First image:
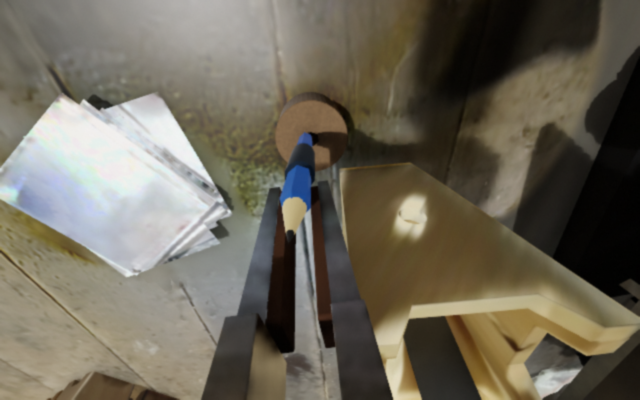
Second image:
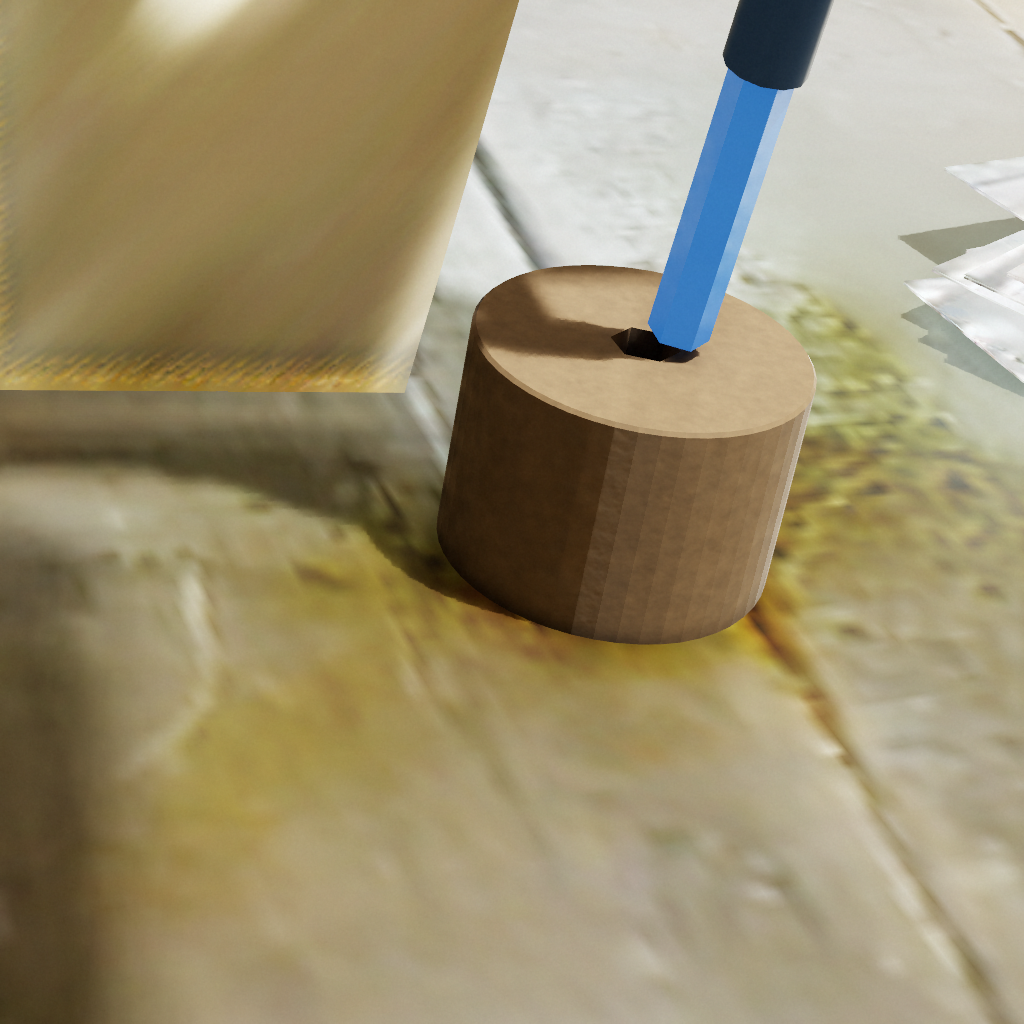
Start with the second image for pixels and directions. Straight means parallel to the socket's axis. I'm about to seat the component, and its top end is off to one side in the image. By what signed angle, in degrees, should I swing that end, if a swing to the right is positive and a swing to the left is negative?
-4°
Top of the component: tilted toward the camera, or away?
Toward
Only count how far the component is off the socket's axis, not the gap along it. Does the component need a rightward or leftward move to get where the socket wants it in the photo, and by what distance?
Leftward, 4.3 mm
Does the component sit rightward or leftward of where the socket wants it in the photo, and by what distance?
Rightward, 4.3 mm
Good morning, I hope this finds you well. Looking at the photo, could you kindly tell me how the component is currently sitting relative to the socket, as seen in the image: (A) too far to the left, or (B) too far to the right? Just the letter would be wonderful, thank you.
B
